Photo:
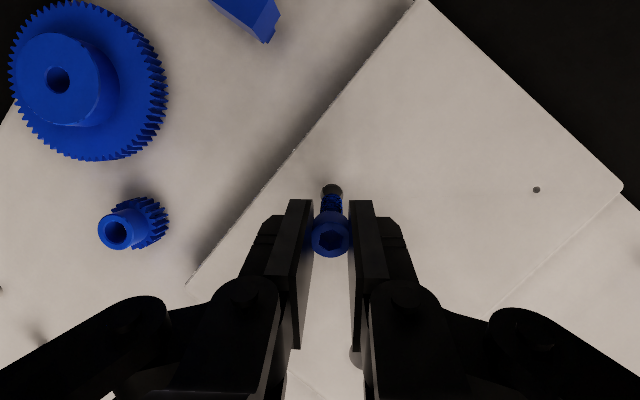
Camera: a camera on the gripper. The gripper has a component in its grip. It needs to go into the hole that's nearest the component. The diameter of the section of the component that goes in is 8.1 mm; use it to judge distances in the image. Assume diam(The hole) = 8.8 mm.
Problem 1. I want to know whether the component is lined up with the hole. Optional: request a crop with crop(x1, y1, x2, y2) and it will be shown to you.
crop(280, 150, 380, 250)
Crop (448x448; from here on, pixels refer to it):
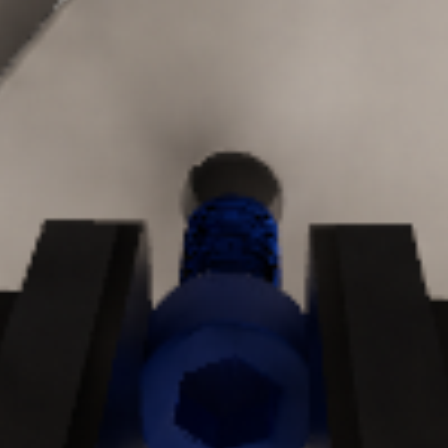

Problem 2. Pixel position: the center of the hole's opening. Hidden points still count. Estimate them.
(231, 201)

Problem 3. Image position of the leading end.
(231, 236)

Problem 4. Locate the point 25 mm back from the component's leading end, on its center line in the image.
(226, 383)

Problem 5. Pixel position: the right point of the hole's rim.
(282, 202)

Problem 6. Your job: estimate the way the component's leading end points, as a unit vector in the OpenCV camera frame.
[0.05, -0.40, 0.92]

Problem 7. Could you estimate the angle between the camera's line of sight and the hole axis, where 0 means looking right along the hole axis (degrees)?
10°

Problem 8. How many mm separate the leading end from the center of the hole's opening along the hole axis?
Can't tell exactly from nearly end-on: about 1 to 14 mm. A look from the side would settle it.

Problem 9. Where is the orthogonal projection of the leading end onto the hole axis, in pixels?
(229, 213)

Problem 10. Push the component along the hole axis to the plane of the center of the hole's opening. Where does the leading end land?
(233, 223)

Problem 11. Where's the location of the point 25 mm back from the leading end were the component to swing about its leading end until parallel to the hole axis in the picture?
(221, 309)

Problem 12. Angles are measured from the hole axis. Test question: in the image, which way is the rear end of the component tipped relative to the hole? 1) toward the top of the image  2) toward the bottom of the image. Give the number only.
2

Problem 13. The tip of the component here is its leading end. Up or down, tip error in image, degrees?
Up 13°

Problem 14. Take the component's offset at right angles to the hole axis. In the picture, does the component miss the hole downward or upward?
It misses downward in the picture.

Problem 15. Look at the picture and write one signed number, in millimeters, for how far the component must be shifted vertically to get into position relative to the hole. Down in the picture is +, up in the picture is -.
-2.0 mm
